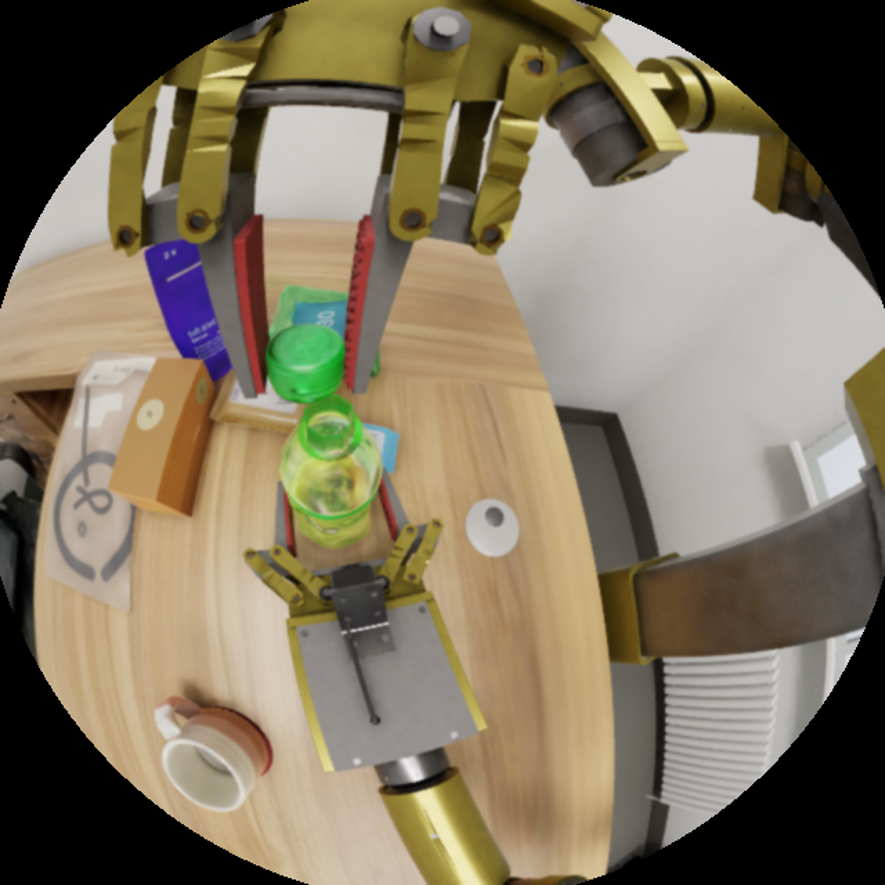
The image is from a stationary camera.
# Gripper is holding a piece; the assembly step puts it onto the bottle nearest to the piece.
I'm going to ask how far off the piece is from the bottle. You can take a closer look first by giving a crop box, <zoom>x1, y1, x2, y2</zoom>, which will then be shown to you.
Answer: <zoom>220, 340, 380, 500</zoom>
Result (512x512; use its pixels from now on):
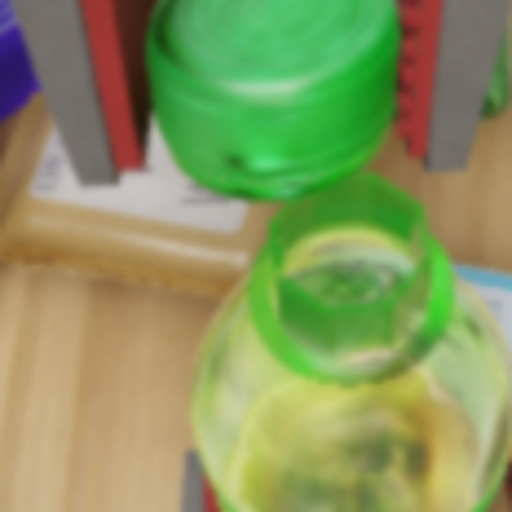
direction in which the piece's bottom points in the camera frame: [-0.26, 0.60, 0.76]
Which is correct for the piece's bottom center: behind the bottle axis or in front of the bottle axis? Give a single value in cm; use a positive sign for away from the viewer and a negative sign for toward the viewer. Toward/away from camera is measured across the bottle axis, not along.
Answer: 0.33
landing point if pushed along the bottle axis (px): [286, 225]
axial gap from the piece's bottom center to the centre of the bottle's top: 2.41 cm
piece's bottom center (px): [277, 121]
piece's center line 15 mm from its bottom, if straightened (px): [271, 38]
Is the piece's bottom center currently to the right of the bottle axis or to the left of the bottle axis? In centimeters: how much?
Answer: left, 0.90 cm
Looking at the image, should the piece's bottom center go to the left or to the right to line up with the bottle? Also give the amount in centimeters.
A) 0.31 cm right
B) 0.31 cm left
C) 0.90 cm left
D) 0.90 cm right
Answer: D
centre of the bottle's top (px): [350, 241]
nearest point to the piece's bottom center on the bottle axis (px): [350, 138]
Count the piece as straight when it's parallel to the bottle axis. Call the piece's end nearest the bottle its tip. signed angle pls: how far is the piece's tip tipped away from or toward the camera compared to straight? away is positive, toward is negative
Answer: -10.4°
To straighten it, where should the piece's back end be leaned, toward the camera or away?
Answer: It should be leaned toward the camera.
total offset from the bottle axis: 0.96 cm
